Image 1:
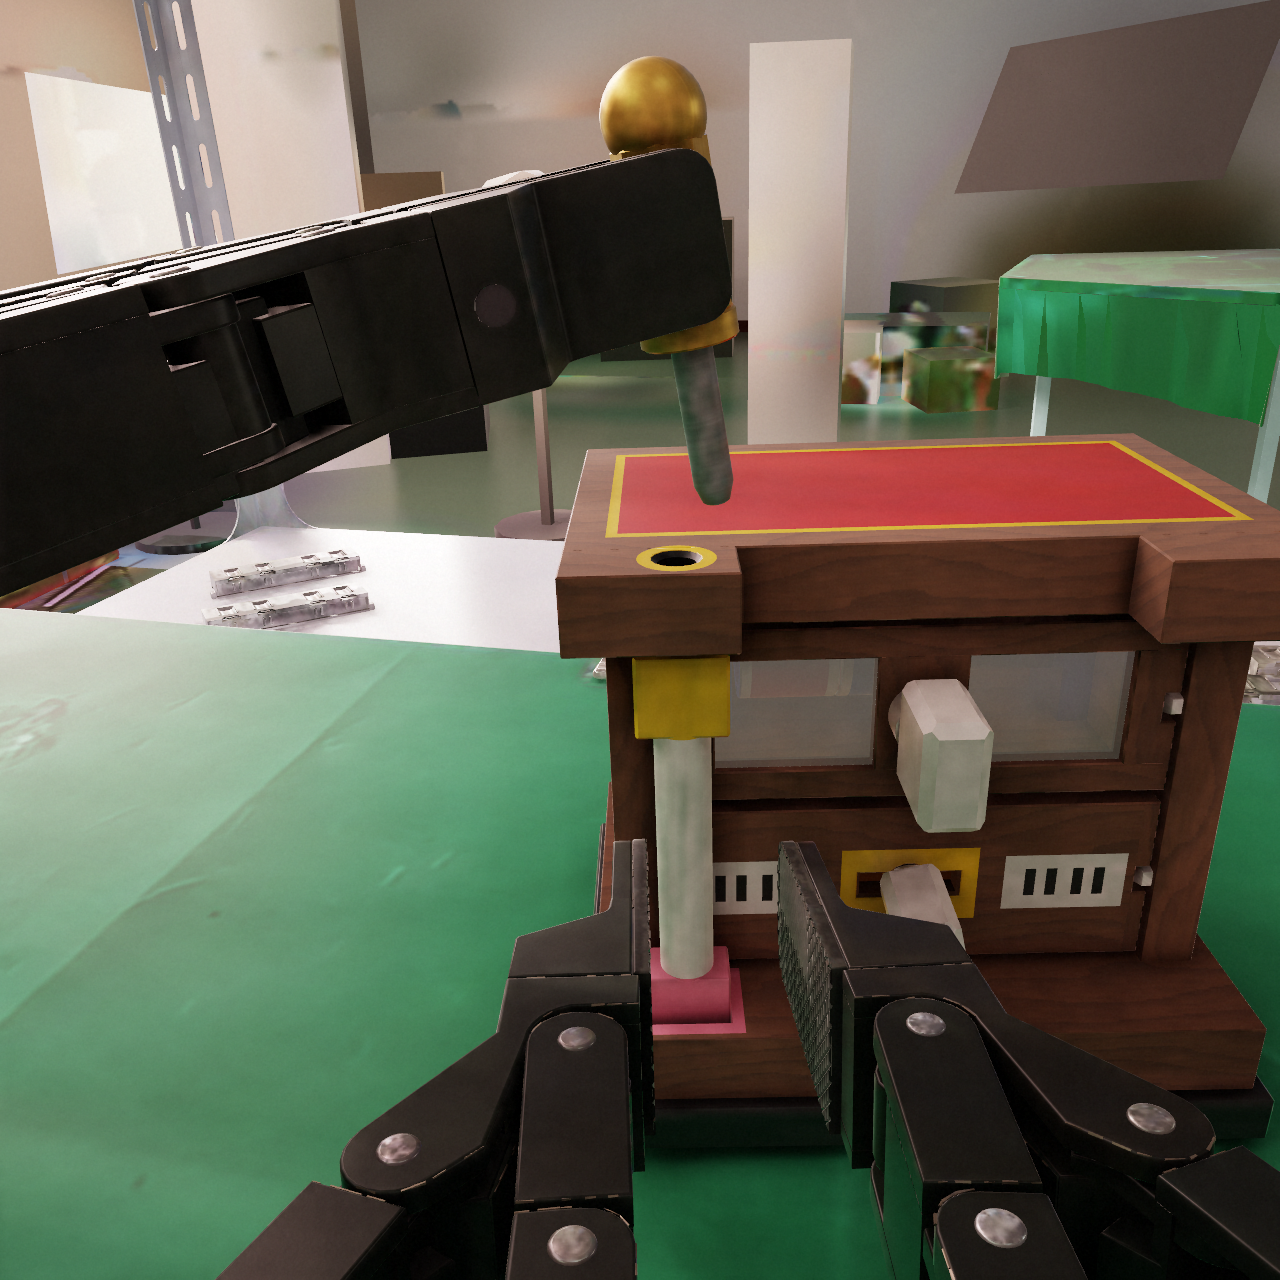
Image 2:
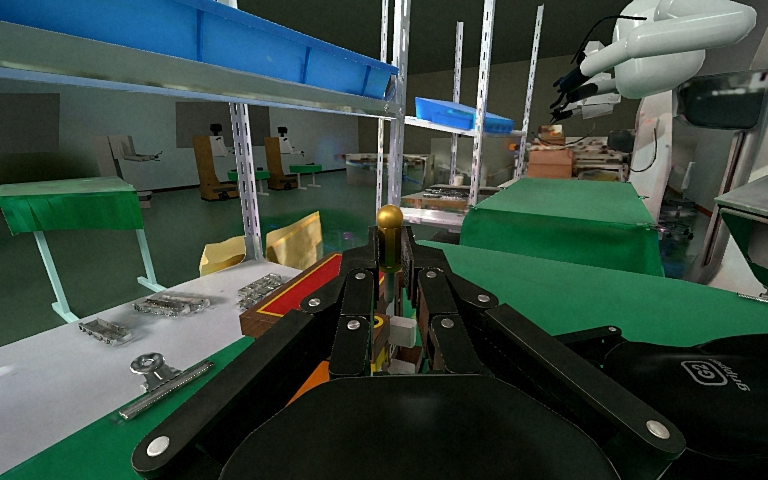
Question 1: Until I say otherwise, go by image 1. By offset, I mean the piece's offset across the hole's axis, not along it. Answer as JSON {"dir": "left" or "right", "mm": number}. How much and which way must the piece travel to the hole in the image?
{"dir": "left", "mm": 6.4}
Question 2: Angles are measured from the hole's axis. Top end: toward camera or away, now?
toward
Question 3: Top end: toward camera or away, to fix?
away
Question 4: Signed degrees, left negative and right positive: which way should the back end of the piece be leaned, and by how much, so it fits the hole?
+8.6°
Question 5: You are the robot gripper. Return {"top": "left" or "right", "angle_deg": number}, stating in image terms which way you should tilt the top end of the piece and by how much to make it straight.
{"top": "right", "angle_deg": 8.6}
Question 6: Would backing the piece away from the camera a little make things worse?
No
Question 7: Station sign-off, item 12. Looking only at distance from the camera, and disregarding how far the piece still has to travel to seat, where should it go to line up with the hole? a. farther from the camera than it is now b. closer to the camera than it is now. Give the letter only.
a
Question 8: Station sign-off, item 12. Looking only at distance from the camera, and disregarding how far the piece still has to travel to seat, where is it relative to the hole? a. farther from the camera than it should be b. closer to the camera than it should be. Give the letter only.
b
